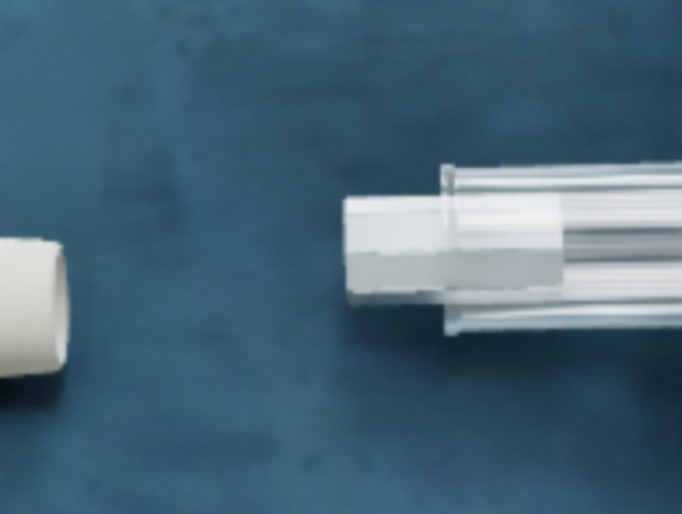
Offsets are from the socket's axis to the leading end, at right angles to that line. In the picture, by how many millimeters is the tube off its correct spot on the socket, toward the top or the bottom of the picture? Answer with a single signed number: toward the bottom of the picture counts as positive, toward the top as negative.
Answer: -5.3 mm

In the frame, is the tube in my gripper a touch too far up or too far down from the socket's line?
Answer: up
